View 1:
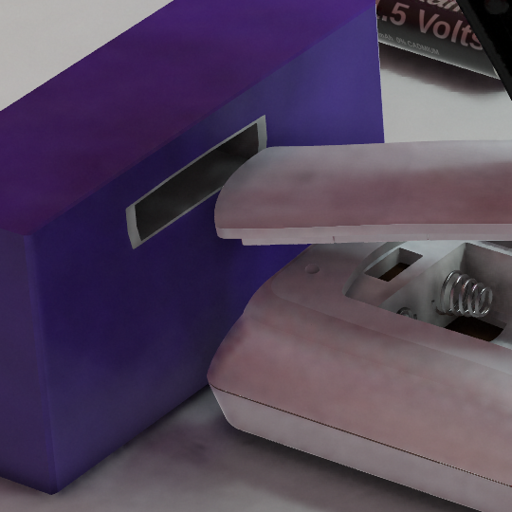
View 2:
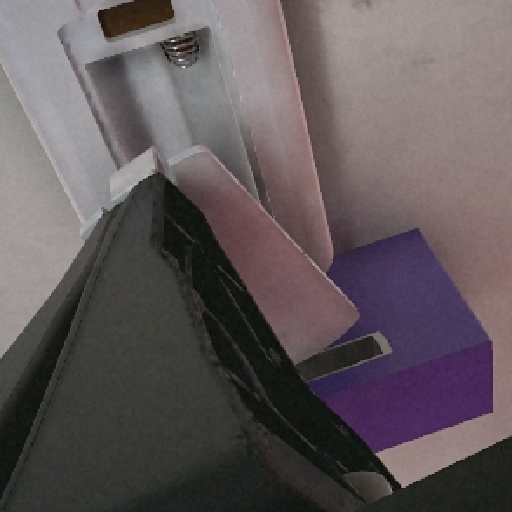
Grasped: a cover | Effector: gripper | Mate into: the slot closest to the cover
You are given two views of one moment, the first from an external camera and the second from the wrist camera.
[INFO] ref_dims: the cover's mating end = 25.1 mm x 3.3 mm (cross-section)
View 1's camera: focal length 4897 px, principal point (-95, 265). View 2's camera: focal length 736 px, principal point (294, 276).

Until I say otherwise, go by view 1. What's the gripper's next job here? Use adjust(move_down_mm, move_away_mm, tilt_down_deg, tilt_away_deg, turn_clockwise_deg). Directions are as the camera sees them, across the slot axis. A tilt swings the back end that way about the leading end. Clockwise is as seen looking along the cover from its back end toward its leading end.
adjust(-0.6, 0.1, 17, -14, 0)
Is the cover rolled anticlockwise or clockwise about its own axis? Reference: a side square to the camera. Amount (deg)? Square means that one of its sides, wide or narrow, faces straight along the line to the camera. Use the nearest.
27.4° anticlockwise
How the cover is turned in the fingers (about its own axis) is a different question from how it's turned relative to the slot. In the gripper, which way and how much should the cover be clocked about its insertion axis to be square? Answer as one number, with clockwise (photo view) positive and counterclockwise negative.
3.2°
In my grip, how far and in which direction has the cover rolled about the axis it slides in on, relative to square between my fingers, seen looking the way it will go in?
3.2° counterclockwise
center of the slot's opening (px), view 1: (198, 181)
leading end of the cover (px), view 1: (224, 193)
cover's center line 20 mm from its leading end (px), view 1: (359, 191)
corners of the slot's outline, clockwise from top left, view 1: (134, 203), (256, 120), (260, 159), (138, 243)
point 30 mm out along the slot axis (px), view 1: (369, 232)
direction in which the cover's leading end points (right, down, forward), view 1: [-0.92, 0.01, 0.40]
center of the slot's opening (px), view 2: (319, 364)
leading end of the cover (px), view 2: (317, 348)
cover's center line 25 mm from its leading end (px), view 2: (257, 294)
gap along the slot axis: 5.1 mm
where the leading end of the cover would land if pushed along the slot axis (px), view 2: (320, 362)
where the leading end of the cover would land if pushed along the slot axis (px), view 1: (196, 185)
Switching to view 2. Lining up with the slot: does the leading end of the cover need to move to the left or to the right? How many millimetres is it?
0.4 mm left
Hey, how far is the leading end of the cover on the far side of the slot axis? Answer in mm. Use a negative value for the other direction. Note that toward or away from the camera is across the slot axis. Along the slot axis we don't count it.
0.5
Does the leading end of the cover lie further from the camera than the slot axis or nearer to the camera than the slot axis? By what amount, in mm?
0.5 mm further
